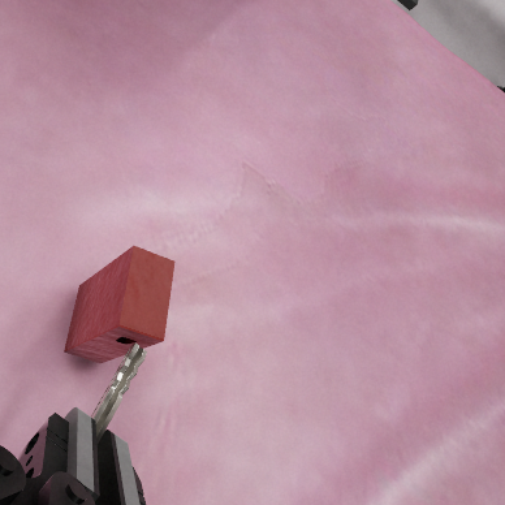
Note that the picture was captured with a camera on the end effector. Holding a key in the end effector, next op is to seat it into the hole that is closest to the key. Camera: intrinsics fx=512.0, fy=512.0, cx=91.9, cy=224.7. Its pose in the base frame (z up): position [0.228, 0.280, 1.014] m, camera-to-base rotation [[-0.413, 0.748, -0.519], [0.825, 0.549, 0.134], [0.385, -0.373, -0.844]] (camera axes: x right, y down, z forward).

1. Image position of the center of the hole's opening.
[125, 340]

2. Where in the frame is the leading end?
[139, 346]

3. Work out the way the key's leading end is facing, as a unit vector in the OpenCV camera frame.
[0.51, -0.76, 0.41]

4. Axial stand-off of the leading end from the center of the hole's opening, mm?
2.8 mm

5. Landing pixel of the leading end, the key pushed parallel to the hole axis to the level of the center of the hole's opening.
[140, 338]

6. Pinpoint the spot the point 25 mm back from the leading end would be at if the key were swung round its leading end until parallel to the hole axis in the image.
[126, 426]

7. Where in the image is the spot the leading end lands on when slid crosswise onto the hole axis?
[123, 348]

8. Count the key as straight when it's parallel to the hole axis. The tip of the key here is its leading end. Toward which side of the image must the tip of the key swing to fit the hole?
Left

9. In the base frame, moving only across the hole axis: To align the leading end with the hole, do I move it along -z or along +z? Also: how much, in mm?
-z, 8.0 mm

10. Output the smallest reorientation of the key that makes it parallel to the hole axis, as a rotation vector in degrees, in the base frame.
[2, -8, 18]

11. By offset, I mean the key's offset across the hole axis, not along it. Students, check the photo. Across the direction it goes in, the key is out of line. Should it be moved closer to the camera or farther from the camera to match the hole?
Farther

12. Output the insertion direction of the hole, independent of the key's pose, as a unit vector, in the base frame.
[-0.97, -0.24, 0.00]

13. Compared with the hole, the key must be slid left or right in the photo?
Left
